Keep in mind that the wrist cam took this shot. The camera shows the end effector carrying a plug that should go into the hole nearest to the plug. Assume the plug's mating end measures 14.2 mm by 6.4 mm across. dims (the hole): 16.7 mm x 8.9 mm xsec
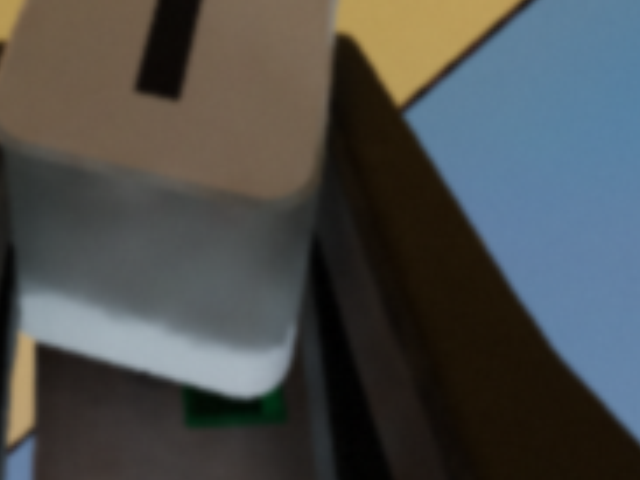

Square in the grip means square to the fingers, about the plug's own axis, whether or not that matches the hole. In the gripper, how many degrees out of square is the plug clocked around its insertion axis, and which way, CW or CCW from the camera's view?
14° CW
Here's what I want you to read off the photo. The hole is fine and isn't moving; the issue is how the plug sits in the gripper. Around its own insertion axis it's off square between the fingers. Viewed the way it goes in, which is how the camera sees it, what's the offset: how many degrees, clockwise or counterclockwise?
14 degrees clockwise
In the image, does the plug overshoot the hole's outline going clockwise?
Yes.
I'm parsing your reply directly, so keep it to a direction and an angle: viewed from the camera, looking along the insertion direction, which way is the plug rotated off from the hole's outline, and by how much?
clockwise 17°
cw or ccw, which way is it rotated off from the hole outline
cw
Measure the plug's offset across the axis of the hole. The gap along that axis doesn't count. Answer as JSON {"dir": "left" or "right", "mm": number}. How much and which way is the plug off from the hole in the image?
{"dir": "left", "mm": 6.6}
